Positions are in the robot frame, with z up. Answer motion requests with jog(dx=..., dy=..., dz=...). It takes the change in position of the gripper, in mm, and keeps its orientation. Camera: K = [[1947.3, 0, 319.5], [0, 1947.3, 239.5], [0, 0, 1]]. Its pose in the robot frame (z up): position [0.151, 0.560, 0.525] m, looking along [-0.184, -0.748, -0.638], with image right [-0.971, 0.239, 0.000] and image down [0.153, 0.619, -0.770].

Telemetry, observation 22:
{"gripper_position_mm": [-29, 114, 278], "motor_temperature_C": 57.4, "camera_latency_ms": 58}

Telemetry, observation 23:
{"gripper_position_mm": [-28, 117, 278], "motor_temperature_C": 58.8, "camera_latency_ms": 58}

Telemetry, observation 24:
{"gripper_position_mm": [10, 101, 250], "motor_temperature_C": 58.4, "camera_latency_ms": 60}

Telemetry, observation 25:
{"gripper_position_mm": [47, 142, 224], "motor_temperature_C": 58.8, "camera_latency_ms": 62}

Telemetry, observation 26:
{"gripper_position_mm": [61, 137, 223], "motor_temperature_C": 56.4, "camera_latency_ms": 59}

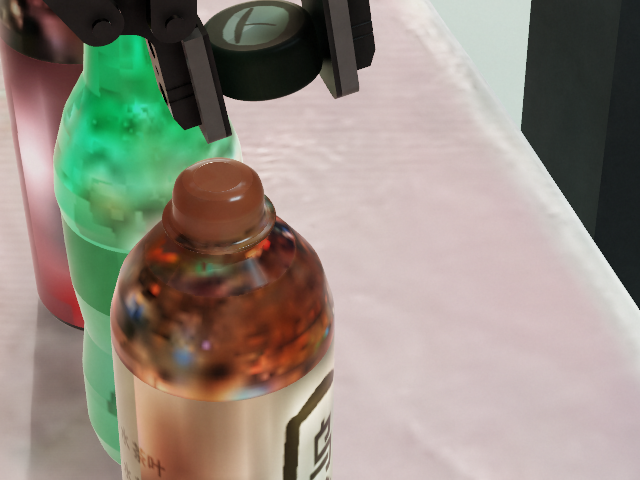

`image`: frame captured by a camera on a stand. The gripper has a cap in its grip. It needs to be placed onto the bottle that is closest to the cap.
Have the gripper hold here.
jog(dx=0, dy=0, dz=0)

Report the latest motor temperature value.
56.4 C
